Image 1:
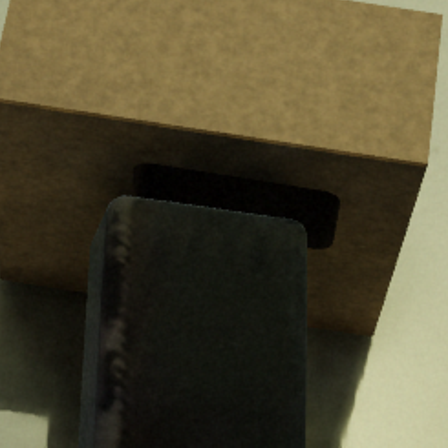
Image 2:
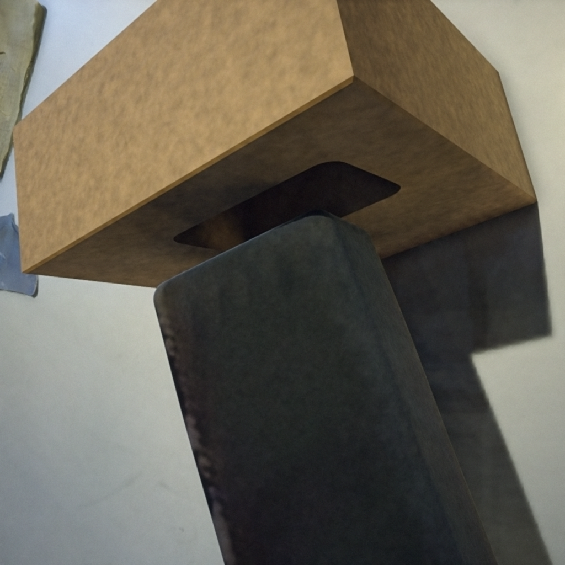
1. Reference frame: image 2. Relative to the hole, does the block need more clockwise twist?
No.
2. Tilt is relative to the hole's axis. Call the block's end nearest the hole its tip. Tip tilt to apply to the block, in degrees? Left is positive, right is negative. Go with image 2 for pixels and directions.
-8°
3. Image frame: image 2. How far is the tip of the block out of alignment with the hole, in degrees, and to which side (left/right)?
8 degrees, left
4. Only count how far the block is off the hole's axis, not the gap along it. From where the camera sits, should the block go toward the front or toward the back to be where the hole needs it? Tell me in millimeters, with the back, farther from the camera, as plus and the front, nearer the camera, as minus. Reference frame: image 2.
-2.9 mm
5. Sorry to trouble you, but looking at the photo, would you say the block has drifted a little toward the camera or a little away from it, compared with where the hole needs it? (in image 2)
away
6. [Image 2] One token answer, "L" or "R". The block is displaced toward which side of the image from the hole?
L
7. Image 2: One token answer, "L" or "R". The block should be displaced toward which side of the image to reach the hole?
R
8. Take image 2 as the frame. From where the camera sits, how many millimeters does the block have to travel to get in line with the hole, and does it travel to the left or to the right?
8.2 mm, to the right
